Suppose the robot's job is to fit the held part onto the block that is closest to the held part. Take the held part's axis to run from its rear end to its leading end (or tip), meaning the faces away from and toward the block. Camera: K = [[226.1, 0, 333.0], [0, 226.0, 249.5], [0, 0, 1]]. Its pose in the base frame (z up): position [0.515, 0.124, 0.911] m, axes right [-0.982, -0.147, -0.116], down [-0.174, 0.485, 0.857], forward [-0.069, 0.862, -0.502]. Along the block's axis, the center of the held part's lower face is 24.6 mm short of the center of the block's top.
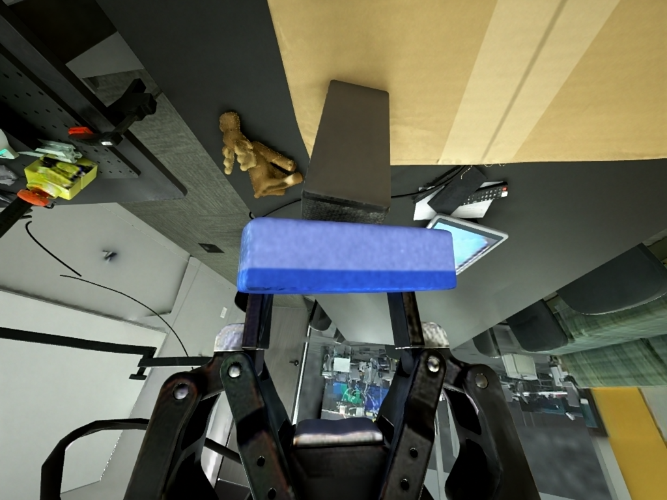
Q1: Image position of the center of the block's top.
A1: [342, 218]
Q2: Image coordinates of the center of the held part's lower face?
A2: [333, 254]
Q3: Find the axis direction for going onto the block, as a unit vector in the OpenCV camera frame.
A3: [0.12, -0.86, 0.50]
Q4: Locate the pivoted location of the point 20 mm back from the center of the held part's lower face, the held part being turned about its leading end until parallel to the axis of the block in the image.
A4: [329, 289]
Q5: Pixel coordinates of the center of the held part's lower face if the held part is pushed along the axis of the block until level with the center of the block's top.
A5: [338, 218]
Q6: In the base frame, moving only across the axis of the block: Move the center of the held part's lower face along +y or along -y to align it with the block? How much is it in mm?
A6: -y, 1 mm
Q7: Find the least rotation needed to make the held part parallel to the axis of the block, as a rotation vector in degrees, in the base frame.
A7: [17, 9, 0]
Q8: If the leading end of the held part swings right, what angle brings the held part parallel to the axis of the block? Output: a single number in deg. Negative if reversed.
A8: 7
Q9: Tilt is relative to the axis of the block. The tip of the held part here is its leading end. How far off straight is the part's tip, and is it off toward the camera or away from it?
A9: 18°, toward the camera
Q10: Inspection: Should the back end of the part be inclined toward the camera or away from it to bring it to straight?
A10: The back end should be inclined 18° toward the camera.
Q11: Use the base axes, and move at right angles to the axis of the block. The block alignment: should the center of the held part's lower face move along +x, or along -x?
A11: -x
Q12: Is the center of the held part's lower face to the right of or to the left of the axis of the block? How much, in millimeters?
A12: Left, 2 mm
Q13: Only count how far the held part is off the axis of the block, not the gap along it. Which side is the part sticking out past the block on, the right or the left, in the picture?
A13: left
